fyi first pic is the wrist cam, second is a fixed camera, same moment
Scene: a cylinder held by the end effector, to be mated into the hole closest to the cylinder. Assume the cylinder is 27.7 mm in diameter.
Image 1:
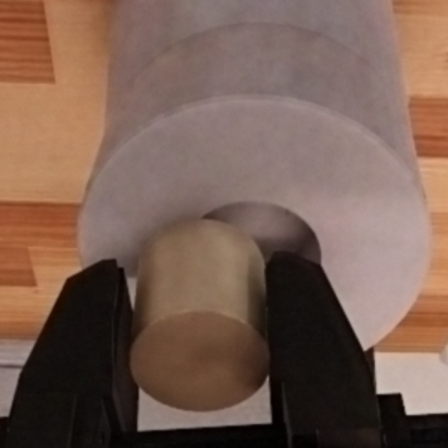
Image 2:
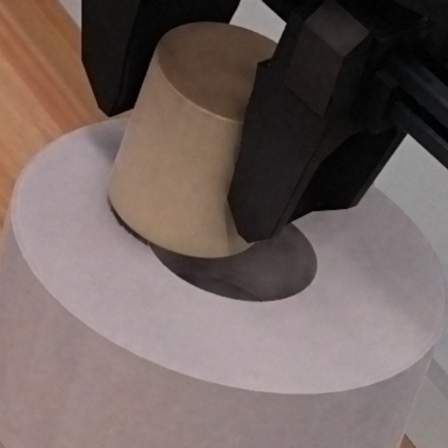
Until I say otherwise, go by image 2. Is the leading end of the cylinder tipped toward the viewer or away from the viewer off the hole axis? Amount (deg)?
Away, 2°

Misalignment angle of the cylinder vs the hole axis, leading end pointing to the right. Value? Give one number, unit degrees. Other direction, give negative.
-3

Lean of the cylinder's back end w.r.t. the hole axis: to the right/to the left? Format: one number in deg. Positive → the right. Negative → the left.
+3

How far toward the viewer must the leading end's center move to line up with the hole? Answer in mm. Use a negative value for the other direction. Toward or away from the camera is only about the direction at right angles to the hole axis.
+5.5

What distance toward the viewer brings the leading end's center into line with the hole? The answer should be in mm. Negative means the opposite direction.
+5.5
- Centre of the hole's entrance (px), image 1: [251, 259]
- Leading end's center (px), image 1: [201, 270]
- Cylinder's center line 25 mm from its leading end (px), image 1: [200, 348]
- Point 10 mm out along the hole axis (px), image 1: [250, 288]
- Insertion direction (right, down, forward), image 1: [0.07, -0.67, 0.74]
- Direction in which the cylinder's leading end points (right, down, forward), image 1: [0.00, -0.67, 0.74]
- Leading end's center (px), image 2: [184, 206]
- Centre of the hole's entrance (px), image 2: [231, 246]
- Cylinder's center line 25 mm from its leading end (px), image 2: [227, 93]
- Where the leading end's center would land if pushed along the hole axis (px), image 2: [182, 212]
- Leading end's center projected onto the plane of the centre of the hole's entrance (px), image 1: [202, 266]

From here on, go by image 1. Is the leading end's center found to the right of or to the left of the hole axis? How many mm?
Left, 10.7 mm
